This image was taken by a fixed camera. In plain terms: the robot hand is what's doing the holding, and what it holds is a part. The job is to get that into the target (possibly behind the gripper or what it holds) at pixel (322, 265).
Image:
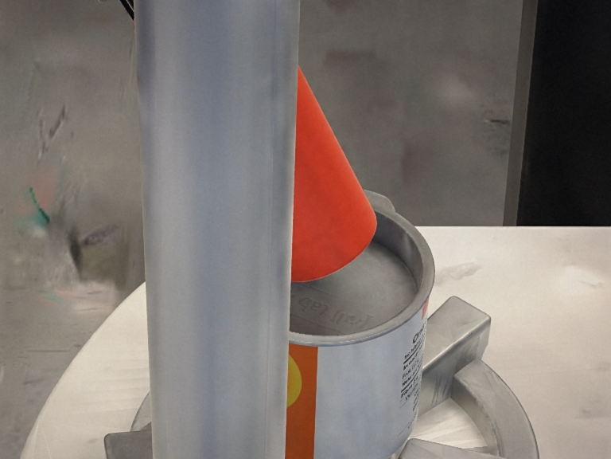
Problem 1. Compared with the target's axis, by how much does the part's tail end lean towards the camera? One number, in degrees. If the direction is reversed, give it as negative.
-5
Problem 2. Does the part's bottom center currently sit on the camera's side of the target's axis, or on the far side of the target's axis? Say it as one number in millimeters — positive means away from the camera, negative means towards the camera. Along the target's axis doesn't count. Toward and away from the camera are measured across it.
-0.6
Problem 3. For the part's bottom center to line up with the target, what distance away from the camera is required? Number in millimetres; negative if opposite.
0.6
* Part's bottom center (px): (324,244)
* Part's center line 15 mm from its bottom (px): (302,205)
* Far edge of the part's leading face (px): (327,211)
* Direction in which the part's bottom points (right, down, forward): [0.42, 0.75, 0.51]
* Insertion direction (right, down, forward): [-0.01, 0.77, 0.64]
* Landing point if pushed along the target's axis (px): (323,266)
